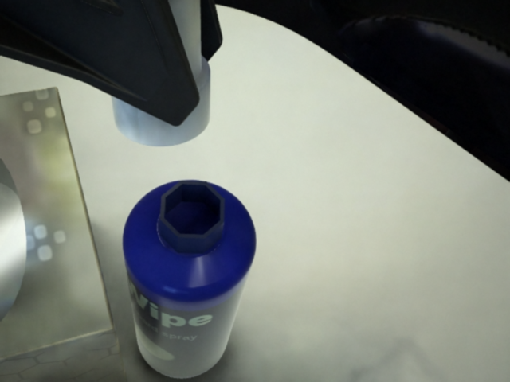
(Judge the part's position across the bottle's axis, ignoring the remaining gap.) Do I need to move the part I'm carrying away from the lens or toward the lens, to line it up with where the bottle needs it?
I need to move it toward the lens.

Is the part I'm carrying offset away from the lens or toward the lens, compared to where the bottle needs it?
It's offset away from the lens.

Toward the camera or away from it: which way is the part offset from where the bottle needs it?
Away

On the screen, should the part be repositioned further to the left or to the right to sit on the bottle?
It should be repositioned further to the right.

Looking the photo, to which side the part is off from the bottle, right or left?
Left

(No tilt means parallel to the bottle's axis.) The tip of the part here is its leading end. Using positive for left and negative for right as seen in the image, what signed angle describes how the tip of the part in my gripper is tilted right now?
-3°

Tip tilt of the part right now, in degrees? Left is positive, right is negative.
-3°

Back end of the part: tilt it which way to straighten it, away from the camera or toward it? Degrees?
Toward the camera, 16°

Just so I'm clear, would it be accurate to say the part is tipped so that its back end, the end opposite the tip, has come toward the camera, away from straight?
No

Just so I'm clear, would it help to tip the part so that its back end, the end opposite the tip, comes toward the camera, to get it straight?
Yes
